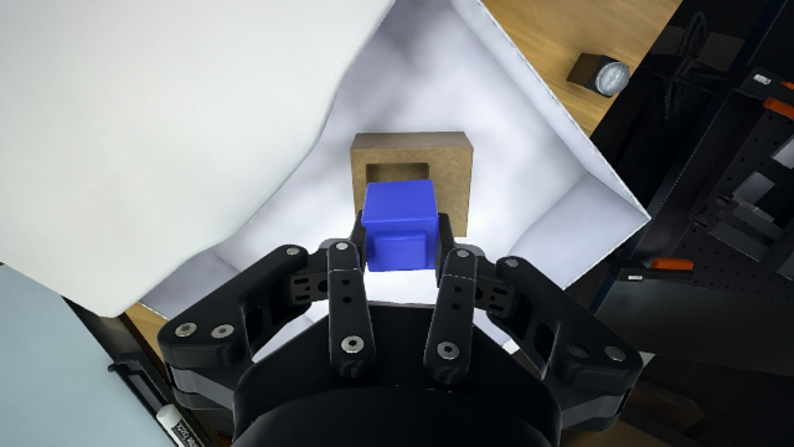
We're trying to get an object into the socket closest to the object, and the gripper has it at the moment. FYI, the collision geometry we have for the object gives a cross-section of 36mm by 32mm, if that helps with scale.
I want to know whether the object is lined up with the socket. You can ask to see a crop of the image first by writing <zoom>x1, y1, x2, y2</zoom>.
<zoom>300, 110, 470, 280</zoom>
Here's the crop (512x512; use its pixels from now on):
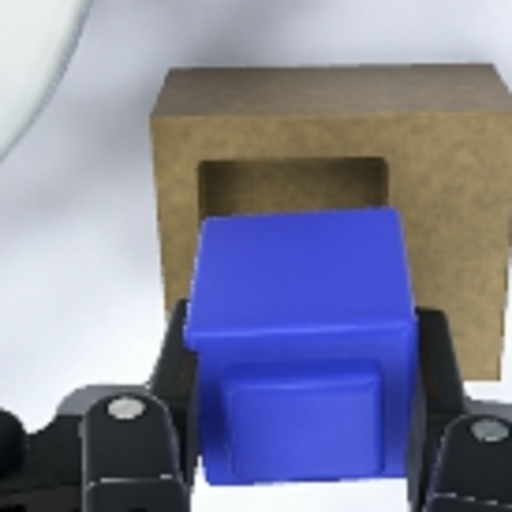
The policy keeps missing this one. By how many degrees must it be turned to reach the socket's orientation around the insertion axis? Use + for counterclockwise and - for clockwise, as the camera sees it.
-3°
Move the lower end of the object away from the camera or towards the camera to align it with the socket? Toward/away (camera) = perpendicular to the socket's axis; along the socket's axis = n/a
Towards
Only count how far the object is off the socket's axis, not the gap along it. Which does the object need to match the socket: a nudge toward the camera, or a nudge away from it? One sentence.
It needs a nudge toward the camera.
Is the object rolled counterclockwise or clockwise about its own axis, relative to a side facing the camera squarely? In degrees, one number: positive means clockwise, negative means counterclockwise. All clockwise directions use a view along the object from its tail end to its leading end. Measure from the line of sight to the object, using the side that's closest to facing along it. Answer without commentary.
-3
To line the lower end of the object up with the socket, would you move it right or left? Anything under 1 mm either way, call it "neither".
Left
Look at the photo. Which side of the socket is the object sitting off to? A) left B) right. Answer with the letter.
B
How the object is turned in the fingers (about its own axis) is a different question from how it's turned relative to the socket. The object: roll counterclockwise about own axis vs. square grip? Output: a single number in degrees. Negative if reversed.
+7
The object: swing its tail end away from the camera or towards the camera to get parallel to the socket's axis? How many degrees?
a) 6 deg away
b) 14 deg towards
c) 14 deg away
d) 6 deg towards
d
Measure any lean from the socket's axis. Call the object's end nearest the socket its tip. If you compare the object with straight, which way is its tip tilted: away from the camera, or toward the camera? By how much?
Toward the camera, 6 degrees
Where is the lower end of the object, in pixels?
(305, 284)
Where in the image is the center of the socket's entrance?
(293, 238)
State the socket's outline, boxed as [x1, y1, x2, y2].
[195, 156, 389, 313]
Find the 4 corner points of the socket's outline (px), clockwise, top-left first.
(195, 159), (389, 156), (385, 311), (205, 313)
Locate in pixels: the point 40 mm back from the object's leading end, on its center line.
(305, 414)
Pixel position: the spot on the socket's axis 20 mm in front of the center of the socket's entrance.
(293, 281)
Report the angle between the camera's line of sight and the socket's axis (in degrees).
23 deg
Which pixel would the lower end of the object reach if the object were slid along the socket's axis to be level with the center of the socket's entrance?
(304, 258)
